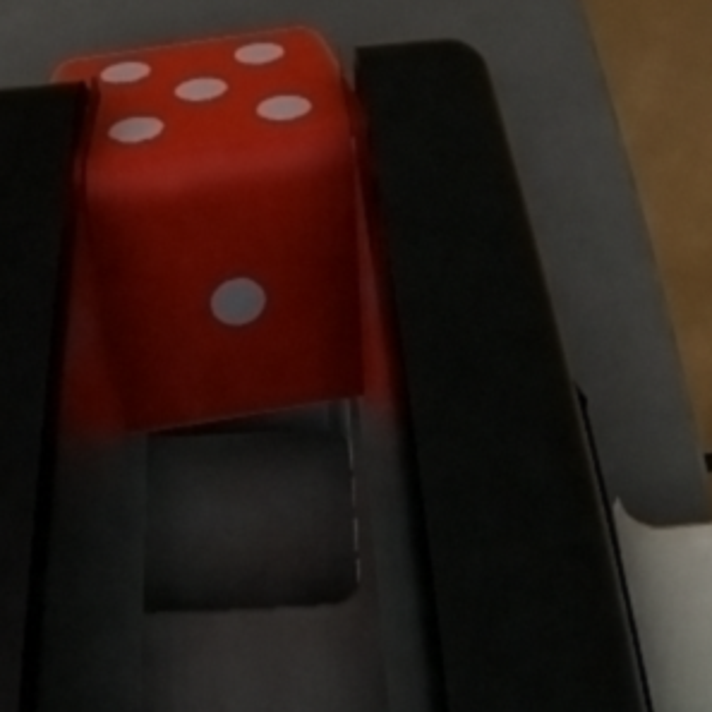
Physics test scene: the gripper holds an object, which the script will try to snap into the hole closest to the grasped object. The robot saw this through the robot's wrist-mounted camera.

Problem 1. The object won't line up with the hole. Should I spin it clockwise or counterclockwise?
Spin it 10° clockwise.

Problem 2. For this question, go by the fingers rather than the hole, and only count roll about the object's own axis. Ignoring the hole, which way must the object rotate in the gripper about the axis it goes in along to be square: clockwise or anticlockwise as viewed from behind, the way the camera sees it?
clockwise

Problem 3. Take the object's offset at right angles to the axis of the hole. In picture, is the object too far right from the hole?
Yes

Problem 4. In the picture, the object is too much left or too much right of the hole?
Too much right

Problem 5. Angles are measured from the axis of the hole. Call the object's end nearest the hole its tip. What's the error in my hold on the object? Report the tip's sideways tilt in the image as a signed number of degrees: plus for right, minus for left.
-4°

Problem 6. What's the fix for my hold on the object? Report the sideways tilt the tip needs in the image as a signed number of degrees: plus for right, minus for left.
4°

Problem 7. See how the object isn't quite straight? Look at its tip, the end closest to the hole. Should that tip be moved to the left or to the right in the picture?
Right

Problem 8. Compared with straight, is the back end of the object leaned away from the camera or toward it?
Away from the camera
